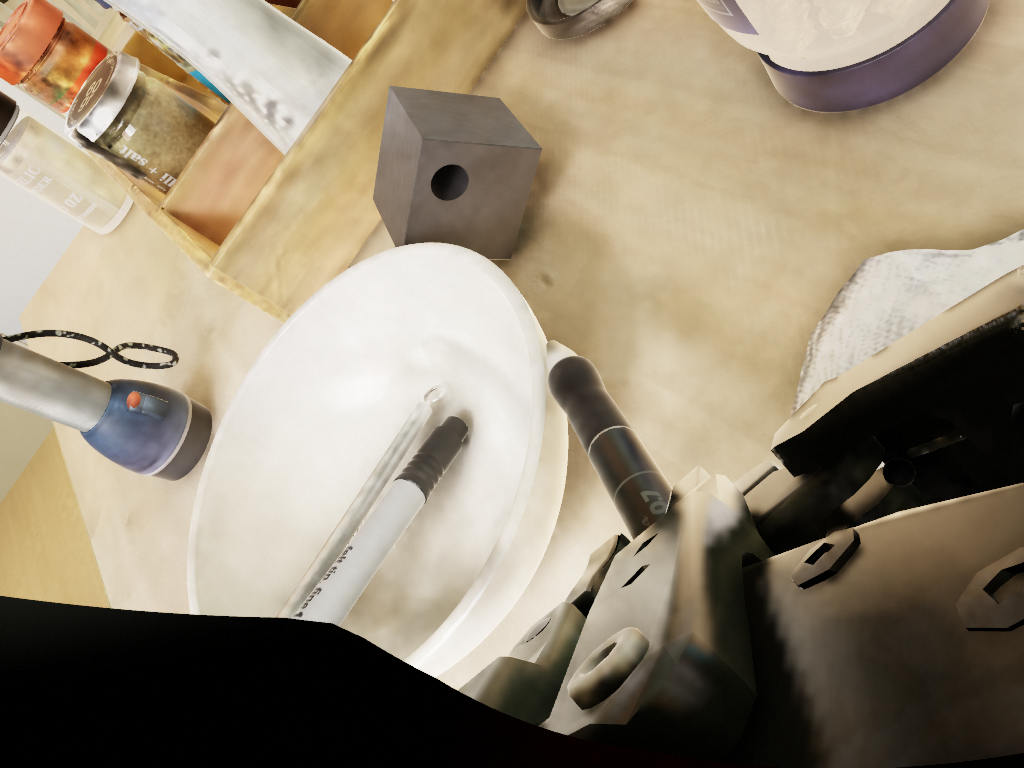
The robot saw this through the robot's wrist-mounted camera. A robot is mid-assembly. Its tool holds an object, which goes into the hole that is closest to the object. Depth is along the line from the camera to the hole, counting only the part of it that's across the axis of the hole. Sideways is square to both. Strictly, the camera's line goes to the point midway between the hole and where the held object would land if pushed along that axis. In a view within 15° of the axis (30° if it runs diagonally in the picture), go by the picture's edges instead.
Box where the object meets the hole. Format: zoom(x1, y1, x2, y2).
zoom(260, 50, 780, 570)
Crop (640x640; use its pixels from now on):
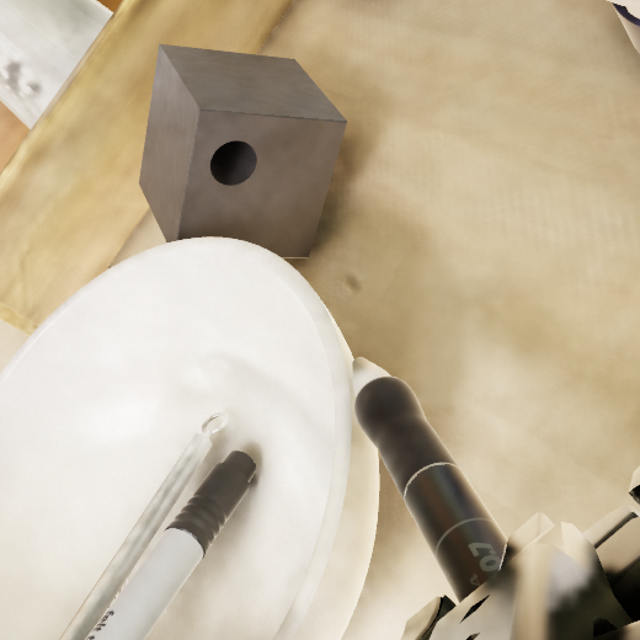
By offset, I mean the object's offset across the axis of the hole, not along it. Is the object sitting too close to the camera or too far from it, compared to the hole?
Too close
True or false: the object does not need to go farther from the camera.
False
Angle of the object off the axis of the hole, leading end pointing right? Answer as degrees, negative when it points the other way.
1
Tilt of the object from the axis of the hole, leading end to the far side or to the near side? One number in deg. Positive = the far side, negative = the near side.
13
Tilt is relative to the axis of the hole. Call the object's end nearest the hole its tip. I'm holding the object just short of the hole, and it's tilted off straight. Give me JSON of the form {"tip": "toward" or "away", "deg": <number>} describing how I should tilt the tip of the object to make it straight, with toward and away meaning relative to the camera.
{"tip": "toward", "deg": 13}
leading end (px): (358, 362)
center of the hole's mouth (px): (233, 163)
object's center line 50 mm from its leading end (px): (445, 507)
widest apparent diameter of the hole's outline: 49 px
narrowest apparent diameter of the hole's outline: 42 px
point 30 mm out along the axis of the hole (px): (269, 219)
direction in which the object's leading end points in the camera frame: [-0.25, -0.52, 0.81]
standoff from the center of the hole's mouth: 93 mm
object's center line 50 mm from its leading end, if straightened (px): (470, 540)
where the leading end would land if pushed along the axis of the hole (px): (226, 151)
